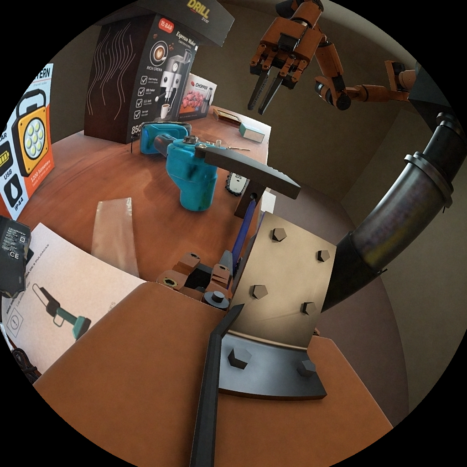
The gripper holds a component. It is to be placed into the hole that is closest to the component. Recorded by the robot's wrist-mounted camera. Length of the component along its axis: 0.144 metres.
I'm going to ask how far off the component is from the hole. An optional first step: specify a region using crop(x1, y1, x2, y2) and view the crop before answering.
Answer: crop(190, 160, 290, 260)
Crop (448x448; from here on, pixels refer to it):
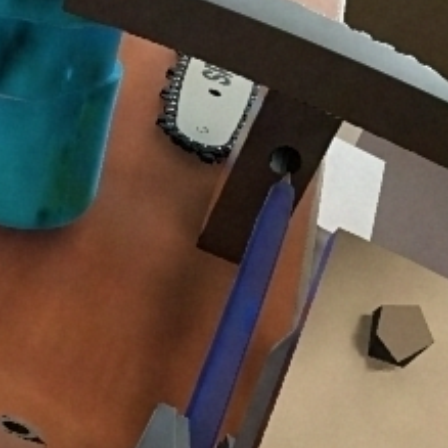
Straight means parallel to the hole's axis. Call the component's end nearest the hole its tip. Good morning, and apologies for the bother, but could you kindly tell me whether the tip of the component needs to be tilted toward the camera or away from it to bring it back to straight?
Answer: Away
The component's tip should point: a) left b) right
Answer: a
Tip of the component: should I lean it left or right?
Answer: Left.
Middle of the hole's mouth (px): [285, 160]
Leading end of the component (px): [288, 173]
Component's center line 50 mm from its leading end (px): [251, 294]
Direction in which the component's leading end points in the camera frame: [0.27, -0.78, 0.57]
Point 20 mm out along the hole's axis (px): [278, 193]
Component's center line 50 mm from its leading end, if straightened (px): [269, 269]
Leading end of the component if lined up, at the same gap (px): [283, 172]
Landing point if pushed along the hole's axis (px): [290, 161]
